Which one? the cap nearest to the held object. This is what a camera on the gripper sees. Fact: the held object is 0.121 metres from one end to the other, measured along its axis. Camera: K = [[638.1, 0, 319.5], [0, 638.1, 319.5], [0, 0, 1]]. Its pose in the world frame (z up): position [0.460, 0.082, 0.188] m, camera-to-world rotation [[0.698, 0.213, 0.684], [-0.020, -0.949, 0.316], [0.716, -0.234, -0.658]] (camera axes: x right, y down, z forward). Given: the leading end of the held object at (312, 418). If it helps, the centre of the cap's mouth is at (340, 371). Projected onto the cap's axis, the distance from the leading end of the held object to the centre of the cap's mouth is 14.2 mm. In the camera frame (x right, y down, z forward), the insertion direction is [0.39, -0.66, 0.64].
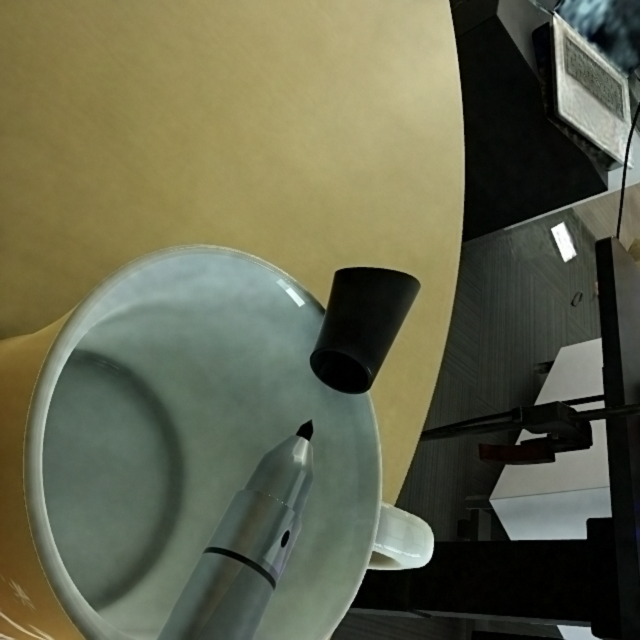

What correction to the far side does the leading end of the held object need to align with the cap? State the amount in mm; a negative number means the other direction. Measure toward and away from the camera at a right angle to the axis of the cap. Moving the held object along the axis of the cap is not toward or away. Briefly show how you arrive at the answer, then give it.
Leading end at (312, 418), cap at (340, 371)
Gap along the axis ≈ 14.2 mm
Pushed straight in, it lands at (335, 373)
Its miss has a component of 4.1 px to the far side
Scale that way ≈ 2.52 px/mm
Offset = 4.1 / 2.52 = 1.6 mm
=> -1.6

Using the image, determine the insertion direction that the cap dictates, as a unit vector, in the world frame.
[0.57, 0.82, 0.01]

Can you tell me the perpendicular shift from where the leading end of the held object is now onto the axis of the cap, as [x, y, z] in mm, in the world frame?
[-0.2, 0.1, 1.8]

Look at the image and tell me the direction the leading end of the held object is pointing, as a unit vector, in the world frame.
[0.55, 0.83, 0.00]

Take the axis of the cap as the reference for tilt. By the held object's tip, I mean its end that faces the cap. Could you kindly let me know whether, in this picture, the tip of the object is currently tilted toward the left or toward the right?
The tip is tilted toward the left.

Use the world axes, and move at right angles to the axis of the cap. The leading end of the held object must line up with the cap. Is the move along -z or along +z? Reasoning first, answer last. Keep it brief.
Move right ≈ 0.8 mm, along [0.67, -0.48, 0.57]
Move to the far side ≈ -1.6 mm, along [0.47, -0.32, -0.82]
z: 0.8 × 0.57 + -1.6 × -0.82 = 1.8 mm
=> +z
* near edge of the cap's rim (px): (349, 355)
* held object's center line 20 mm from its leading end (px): (275, 494)
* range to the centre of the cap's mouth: 15.1 cm
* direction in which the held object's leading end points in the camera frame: [0.37, -0.67, 0.64]
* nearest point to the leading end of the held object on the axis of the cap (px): (317, 417)
